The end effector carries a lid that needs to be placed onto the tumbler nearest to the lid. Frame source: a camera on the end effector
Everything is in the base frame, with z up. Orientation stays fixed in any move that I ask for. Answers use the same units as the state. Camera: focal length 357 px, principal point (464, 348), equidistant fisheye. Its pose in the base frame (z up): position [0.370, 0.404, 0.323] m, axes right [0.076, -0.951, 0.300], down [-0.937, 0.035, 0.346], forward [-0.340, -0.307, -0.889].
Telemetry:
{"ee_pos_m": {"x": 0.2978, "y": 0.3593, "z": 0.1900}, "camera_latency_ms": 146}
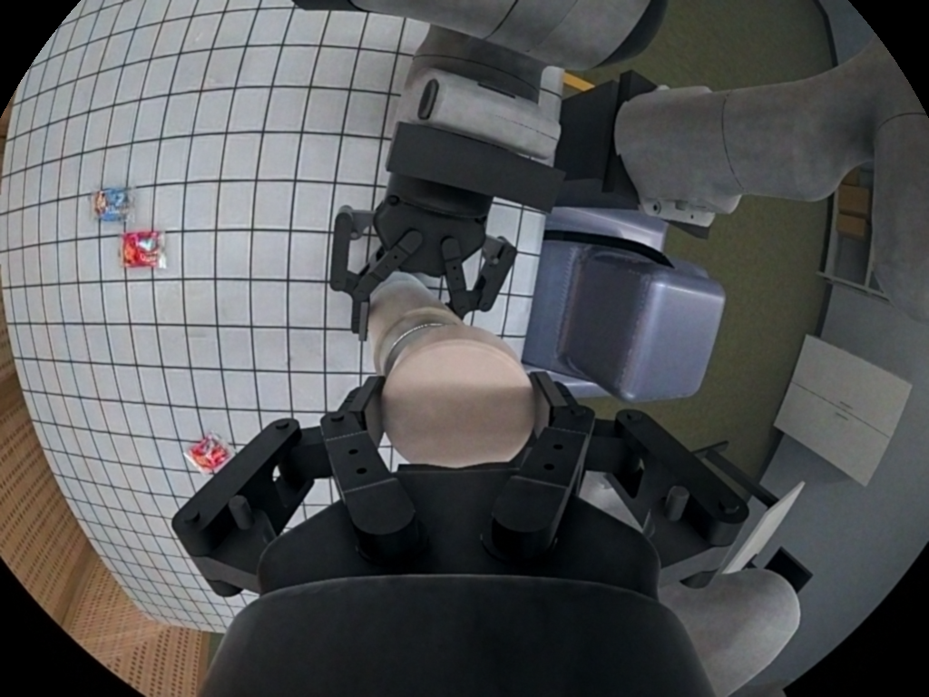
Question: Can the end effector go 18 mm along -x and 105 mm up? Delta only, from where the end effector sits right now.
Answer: {"x": -0.0180, "y": 0.0000, "z": 0.1050}
